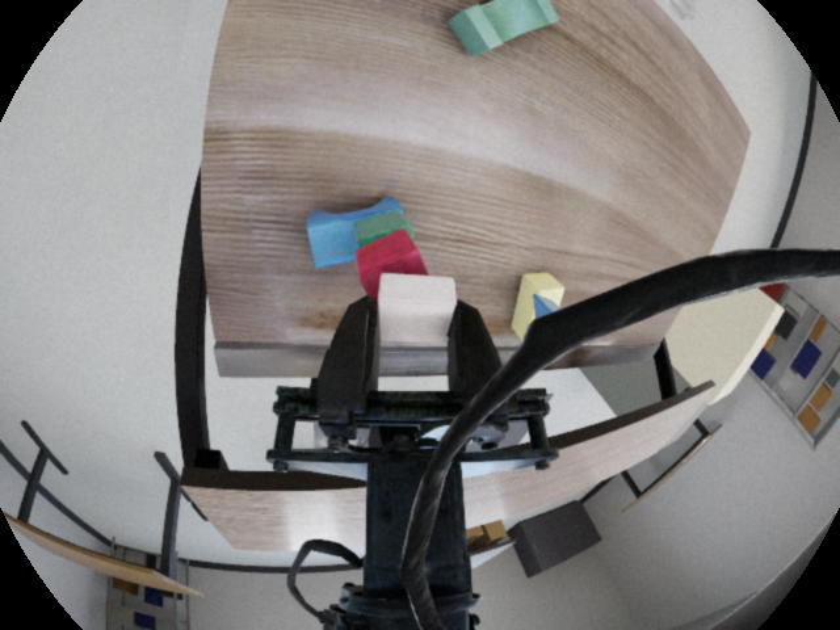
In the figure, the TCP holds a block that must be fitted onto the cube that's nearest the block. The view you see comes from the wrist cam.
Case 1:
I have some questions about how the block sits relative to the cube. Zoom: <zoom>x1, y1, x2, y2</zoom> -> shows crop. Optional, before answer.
<zoom>320, 230, 520, 430</zoom>
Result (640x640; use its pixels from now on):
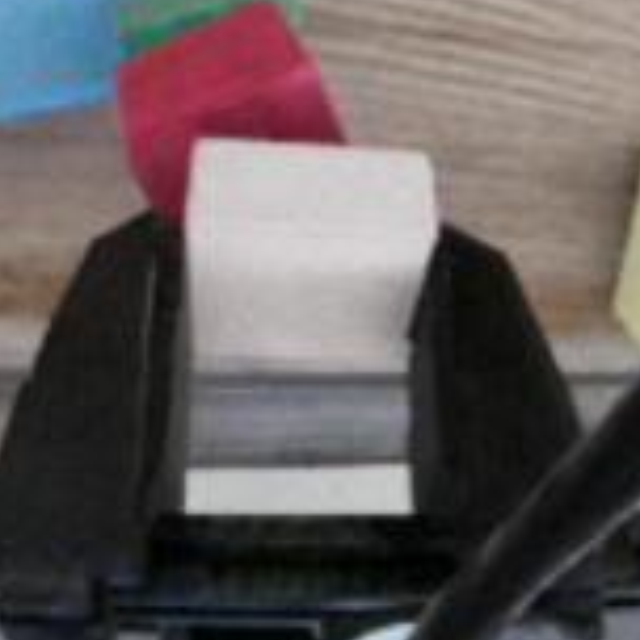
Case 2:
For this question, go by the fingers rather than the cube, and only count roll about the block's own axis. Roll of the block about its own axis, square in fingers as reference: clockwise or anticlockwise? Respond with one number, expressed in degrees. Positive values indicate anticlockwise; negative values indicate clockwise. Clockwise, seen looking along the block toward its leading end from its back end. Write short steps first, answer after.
Across its leading end, its midline runs from (193, 207) to (412, 219)
Square in the fingers, that would run from (193, 209) to (413, 217)
So it's rolled about 1° clockwise
So: -1
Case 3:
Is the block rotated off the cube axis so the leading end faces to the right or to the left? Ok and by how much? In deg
right, 19 deg
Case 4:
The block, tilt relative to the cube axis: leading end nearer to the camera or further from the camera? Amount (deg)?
nearer, 12 deg
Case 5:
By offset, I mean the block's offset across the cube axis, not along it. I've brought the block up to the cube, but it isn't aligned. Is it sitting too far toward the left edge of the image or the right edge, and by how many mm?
The right edge, 4.7 mm
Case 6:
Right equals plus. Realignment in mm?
-4.7 mm
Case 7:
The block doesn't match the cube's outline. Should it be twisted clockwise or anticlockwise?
anticlockwise
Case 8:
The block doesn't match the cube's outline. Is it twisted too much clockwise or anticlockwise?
clockwise
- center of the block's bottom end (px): (303, 213)
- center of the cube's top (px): (257, 190)
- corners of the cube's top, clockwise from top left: (118, 152), (315, 61), (381, 224), (206, 305)
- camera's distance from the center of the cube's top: 14.7 cm
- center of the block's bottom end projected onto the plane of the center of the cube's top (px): (289, 184)
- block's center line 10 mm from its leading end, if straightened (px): (322, 252)
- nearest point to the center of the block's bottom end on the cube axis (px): (269, 220)
